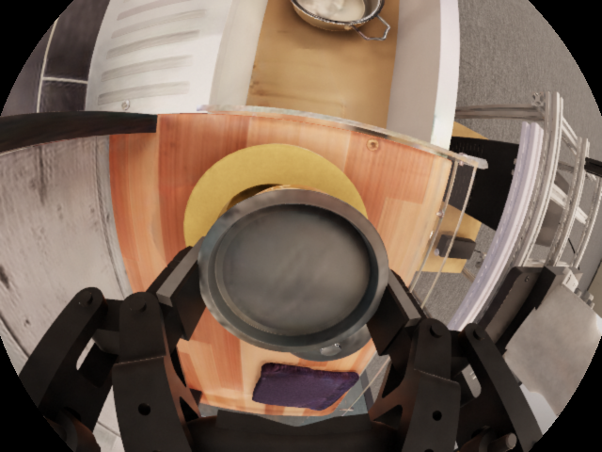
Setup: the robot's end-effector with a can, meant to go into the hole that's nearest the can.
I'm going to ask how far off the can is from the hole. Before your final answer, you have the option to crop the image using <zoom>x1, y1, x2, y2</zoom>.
<zoom>180, 120, 430, 370</zoom>
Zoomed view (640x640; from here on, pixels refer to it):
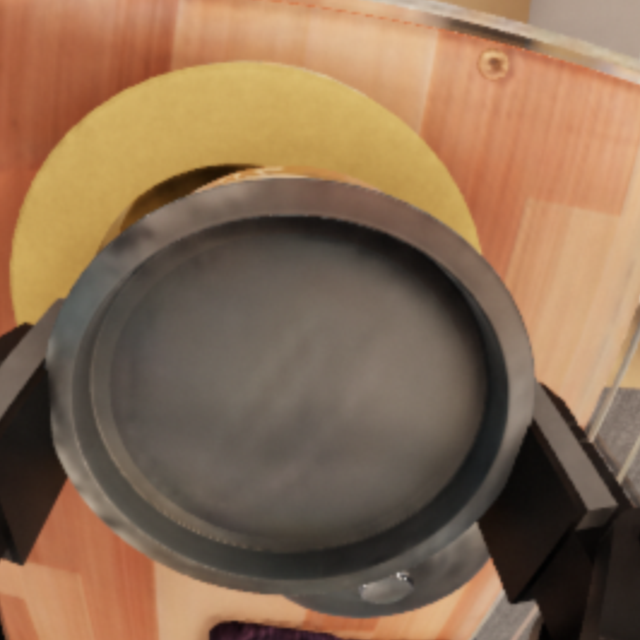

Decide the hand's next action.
Swing the can's tail end 3° farther from the camera, pivoting on its leading end. Move the can 9.5 mm left and 5.9 mm farther from the camera. Then slide it straight in.

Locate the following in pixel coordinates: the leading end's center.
x=288, y=336

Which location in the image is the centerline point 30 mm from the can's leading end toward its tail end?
x=288, y=433

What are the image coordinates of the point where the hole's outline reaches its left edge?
x=87, y=304

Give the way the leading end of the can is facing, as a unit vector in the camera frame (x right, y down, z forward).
[-0.04, -0.32, 0.95]

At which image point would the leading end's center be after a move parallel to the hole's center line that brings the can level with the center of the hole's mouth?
x=288, y=301

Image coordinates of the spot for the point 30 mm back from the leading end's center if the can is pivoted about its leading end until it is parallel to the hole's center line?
x=287, y=443

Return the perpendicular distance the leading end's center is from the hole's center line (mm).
11.2 mm
